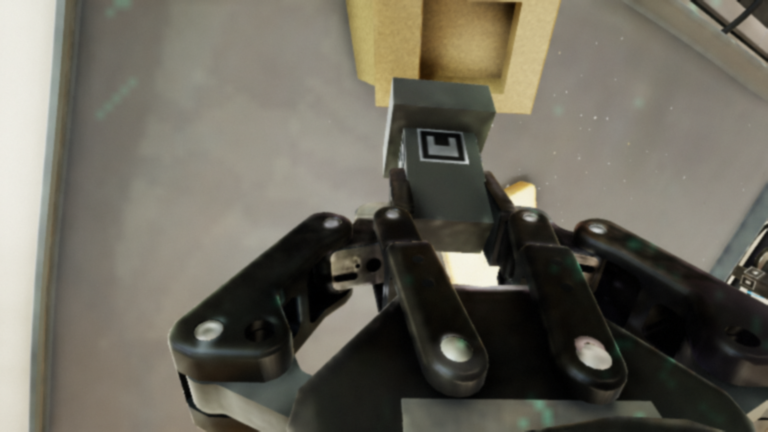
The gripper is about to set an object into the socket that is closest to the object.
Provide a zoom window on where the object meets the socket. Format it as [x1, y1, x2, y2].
[320, 0, 650, 330]
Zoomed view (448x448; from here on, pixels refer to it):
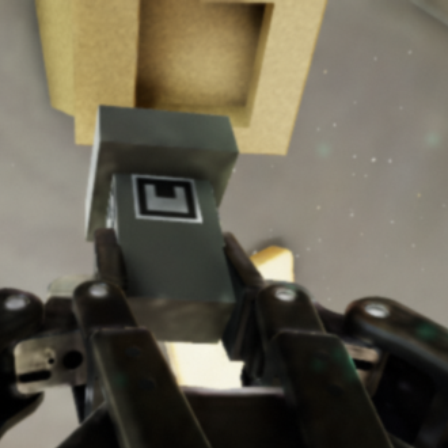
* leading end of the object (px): (152, 163)
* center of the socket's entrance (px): (197, 67)
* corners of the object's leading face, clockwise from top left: (98, 103), (229, 115), (196, 213), (85, 205)
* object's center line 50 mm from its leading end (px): (166, 273)
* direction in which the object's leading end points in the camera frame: [-0.01, -0.77, 0.64]
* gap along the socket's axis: 35.5 mm
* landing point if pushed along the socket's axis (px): (155, 113)

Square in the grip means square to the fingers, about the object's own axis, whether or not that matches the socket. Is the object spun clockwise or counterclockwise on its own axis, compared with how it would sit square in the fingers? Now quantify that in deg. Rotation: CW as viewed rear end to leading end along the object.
clockwise, 3°

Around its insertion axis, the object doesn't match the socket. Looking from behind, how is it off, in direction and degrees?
Clockwise by 7°

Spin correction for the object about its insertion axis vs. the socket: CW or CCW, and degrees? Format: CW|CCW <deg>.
CCW 7

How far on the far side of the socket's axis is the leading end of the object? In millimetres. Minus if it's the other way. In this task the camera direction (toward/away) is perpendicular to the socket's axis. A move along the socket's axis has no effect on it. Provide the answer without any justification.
17.2

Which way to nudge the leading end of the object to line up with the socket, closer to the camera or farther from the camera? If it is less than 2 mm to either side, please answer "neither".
closer

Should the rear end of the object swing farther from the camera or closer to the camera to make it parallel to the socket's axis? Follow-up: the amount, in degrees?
closer, 6°

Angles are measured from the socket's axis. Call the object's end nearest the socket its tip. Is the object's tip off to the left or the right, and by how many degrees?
The left, 7°

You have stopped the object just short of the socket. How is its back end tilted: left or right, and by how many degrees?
Right, 7°
